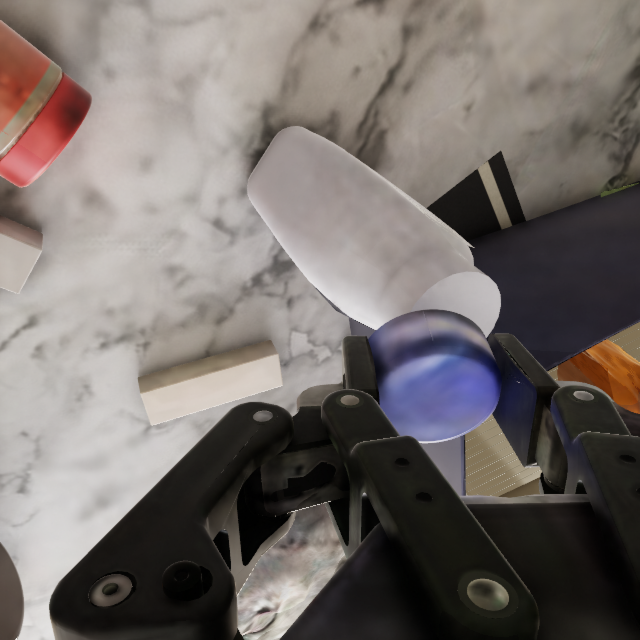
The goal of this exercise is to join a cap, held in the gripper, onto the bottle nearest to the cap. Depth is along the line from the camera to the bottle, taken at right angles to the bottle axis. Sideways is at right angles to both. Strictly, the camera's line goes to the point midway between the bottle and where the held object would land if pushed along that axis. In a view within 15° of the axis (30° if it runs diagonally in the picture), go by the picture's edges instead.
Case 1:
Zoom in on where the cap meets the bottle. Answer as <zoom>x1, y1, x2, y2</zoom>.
<zoom>210, 210, 520, 520</zoom>
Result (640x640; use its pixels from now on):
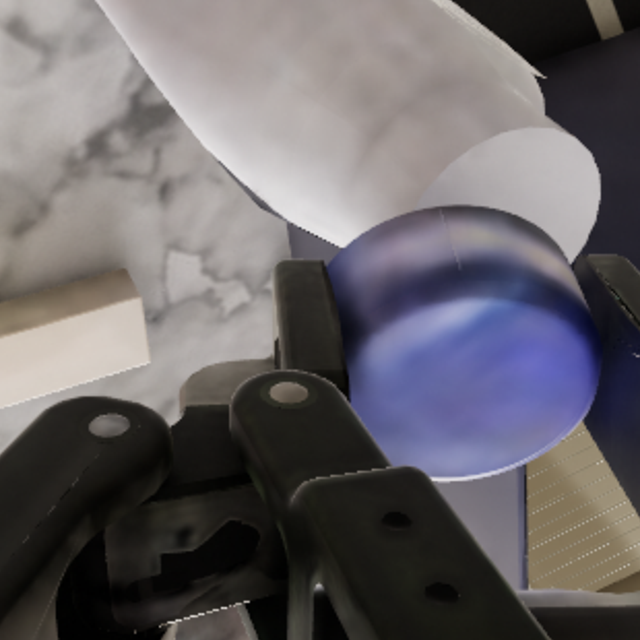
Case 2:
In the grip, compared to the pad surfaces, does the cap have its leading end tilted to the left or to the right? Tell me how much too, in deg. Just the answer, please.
0°
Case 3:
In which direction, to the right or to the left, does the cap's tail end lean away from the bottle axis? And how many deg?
19° left
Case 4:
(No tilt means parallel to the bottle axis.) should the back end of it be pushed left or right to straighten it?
right
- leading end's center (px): (439, 310)
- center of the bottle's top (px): (500, 232)
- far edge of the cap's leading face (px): (506, 385)
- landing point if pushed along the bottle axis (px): (402, 268)
